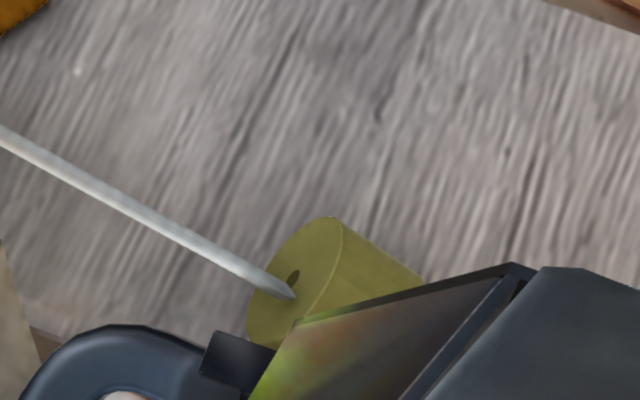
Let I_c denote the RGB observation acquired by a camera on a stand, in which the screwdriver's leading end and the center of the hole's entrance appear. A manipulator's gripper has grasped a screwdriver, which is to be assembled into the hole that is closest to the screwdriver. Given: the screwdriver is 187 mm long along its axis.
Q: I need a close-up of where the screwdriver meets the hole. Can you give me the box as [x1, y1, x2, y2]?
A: [180, 210, 320, 350]
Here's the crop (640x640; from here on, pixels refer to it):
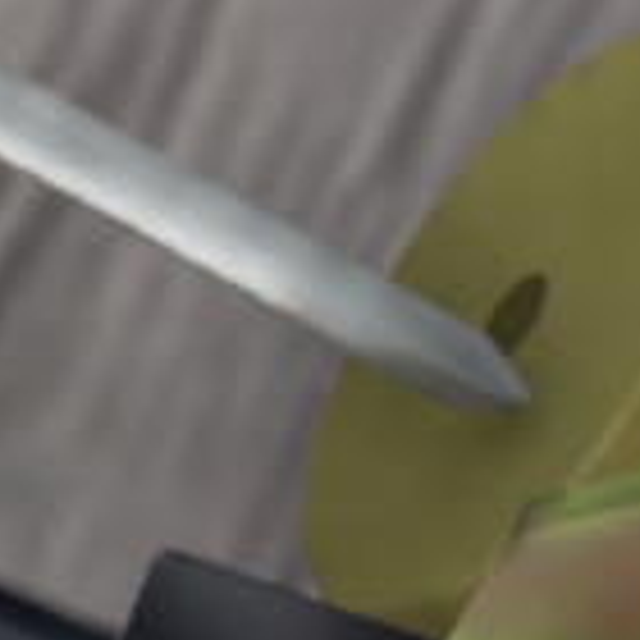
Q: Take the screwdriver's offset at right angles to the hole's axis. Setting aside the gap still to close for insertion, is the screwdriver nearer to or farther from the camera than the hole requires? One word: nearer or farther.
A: nearer
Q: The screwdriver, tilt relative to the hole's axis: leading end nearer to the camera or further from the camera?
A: nearer
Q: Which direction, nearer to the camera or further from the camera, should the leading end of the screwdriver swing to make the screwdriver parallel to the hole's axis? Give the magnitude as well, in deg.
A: further, 7°
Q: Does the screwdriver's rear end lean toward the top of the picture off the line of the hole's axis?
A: no
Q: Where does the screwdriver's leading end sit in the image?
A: (524, 403)
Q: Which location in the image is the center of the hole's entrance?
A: (513, 317)
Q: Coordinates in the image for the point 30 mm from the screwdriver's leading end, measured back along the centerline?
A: (89, 162)
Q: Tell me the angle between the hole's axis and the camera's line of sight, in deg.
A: 67°
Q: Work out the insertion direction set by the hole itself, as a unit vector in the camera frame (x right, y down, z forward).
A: [0.76, 0.52, 0.39]
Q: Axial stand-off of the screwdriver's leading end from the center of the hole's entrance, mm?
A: 0.7 mm
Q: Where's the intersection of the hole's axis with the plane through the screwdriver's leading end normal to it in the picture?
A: (504, 311)
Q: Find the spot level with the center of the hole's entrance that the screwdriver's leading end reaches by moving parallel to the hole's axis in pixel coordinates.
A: (533, 410)
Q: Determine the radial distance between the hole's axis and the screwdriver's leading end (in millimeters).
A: 10.7 mm
